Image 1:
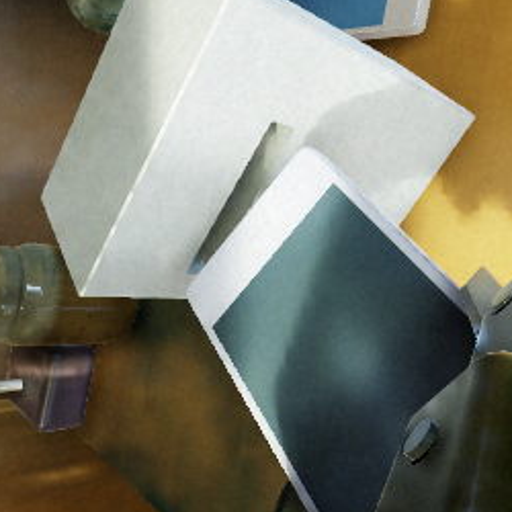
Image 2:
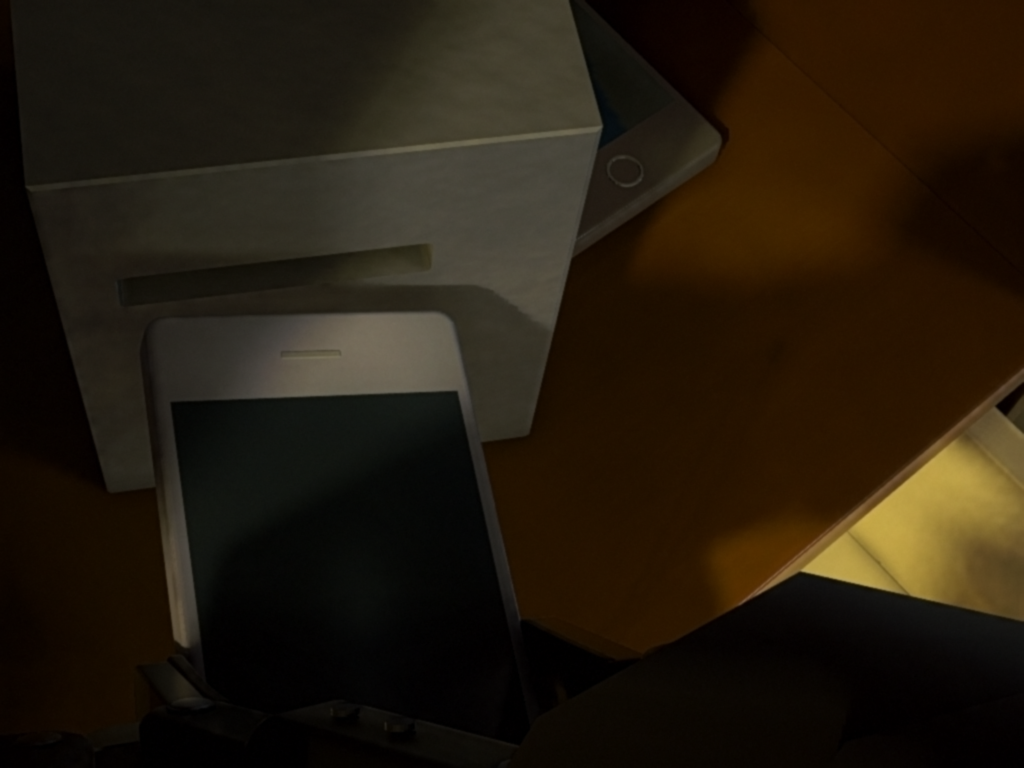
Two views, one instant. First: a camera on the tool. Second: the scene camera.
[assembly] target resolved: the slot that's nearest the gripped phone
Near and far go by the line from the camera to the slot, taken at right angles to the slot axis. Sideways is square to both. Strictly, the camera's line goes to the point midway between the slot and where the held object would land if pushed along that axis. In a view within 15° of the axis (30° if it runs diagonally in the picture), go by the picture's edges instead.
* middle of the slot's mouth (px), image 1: (238, 203)
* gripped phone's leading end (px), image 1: (251, 220)
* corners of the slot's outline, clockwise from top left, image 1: (272, 120), (296, 128), (210, 275), (185, 273)
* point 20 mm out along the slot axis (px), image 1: (272, 247)
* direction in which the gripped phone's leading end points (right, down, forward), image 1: [-0.53, -0.57, 0.62]
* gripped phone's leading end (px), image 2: (299, 321)
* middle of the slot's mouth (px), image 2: (277, 274)
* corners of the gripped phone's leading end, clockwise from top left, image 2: (149, 310), (449, 308), (437, 331), (143, 335)
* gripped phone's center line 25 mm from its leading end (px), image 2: (323, 456)
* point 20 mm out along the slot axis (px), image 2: (293, 377)
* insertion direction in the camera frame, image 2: [-0.20, -0.87, 0.45]
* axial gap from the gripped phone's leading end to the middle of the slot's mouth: 11.9 mm
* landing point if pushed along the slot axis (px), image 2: (290, 261)
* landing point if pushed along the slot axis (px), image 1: (231, 195)

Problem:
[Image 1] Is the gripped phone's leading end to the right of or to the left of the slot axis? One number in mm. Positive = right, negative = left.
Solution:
-0.2

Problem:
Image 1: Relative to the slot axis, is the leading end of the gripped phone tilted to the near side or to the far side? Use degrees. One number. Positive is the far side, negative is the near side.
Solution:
0.4

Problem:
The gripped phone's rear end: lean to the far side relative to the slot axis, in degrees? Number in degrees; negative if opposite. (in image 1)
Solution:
-0.4

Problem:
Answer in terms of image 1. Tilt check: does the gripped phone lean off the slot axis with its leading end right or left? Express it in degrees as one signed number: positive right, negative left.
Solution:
-0.4

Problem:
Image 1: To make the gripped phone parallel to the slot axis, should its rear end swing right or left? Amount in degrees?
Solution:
left, 0.4°

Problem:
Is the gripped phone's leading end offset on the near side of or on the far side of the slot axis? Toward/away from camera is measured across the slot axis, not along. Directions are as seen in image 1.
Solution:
near side

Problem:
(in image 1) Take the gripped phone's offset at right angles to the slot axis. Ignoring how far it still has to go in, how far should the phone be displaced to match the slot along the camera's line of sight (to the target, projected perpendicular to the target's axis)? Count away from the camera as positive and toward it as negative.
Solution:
+4.5 mm

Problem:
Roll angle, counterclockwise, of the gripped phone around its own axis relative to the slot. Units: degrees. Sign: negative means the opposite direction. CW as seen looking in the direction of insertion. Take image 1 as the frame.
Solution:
-13.2

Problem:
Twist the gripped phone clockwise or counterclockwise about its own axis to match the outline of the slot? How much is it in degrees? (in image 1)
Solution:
counterclockwise, 13.2°
